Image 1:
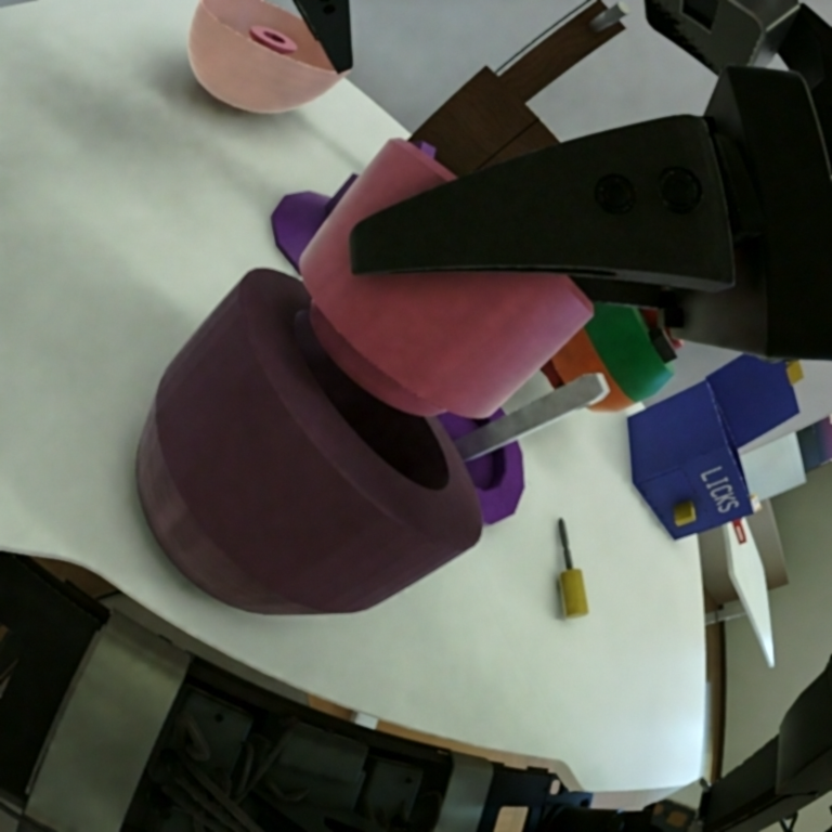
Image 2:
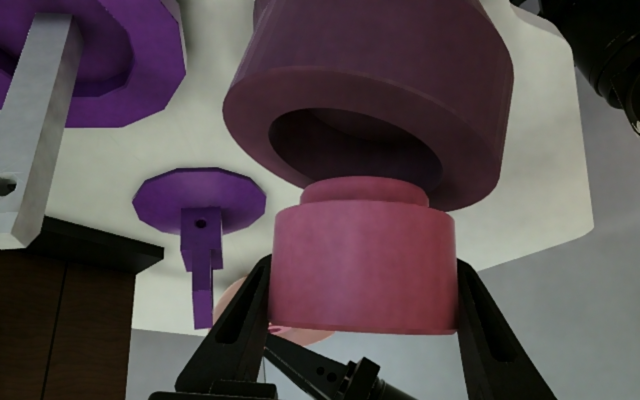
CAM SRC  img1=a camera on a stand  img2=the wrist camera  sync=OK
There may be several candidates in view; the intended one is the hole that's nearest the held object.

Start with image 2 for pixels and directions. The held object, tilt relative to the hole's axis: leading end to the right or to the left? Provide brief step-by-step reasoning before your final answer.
Leading end at (363, 195)
50 mm back along its center line: (360, 312)
If it were straight, that would be at (332, 307)
The difference has a component of 29.0 px to the right
At about 2.48 px/mm, that's 29.0 / 2.48 = 11.7 mm
Its rear end leans asin(11.7 / 50) = 14° that way, so its leading end points to the left
Answer: Left

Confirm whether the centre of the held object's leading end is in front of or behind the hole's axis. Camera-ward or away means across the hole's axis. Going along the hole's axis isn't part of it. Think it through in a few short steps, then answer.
Image 2: leading end at (363, 195), hole at (352, 161)
Image 1: leading end at (381, 353), hole at (377, 394)
Let g be the gap along the axis, d the offset away from image 2's camera, and s the offset to the right in image 2
s ≈ 8.6 mm
In image 2 it looks 13.2 mm out along the axis: 0.9 g + 0.43 d - 0.01 s = 13.2
In image 1 it looks -9.6 mm across the axis (down is positive): -0.95 d - 0.32 s = -9.6
Solving: g = 11.3 mm, d = 7.2 mm
Answer: Behind

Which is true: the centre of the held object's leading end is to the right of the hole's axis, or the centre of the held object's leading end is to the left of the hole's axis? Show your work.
Leading end at (363, 195), hole at (352, 161)
Gap along the axis ≈ 11.3 mm
Pushed straight in, it lands at (369, 173)
Its miss has a component of 19.5 px to the right
Scale that way ≈ 2.25 px/mm
Offset = 19.5 / 2.25 = 8.7 mm
Answer: Right

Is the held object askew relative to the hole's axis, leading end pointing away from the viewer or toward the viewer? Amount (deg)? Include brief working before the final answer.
If it were straight, the held object would be seen about 69° from end-on
It's seen about 74° from end-on
Its rear end leans 74 - 69 = 5° away from the viewer, so its leading end points toward the viewer
Answer: 5 deg toward
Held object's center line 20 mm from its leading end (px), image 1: (420, 307)
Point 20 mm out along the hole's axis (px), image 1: (422, 357)
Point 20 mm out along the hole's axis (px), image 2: (340, 202)
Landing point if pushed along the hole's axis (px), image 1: (355, 375)

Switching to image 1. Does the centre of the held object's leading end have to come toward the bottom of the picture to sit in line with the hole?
Yes

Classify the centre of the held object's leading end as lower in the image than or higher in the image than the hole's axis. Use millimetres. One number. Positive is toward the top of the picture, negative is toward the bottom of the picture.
+9.8

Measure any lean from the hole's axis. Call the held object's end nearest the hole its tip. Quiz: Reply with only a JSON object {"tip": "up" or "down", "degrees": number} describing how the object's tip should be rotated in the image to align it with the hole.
{"tip": "up", "degrees": 8}

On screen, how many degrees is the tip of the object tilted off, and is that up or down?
8°, down
